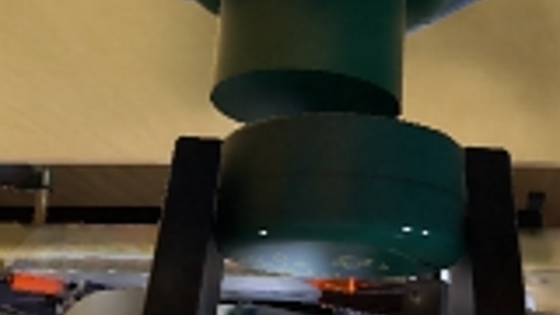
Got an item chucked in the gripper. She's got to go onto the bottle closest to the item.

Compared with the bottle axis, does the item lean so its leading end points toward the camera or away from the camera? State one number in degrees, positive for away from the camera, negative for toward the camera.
-1
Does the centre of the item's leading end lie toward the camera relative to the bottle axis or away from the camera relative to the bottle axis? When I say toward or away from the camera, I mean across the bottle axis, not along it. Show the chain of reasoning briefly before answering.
Leading end at (343, 151), bottle at (306, 106)
Gap along the axis ≈ 6.4 mm
Pushed straight on, it lands at (345, 114)
Its miss has a component of 5.8 px away from the camera
Scale that way ≈ 2.11 px/mm
Offset = 5.8 / 2.11 = 2.7 mm
=> away
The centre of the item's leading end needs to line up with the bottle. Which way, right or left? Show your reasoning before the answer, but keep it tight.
Leading end at (343, 151), bottle at (306, 106)
Gap along the axis ≈ 6.4 mm
Pushed straight on, it lands at (345, 114)
Its miss has a component of 39.8 px right
Scale that way ≈ 6.12 px/mm
Offset = 39.8 / 6.12 = 6.5 mm
=> left
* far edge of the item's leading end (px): (338, 182)
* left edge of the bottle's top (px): (209, 99)
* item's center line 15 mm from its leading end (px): (339, 242)
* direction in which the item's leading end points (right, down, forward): [0.03, -0.95, 0.31]
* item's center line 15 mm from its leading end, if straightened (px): (337, 242)
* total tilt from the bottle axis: 1°
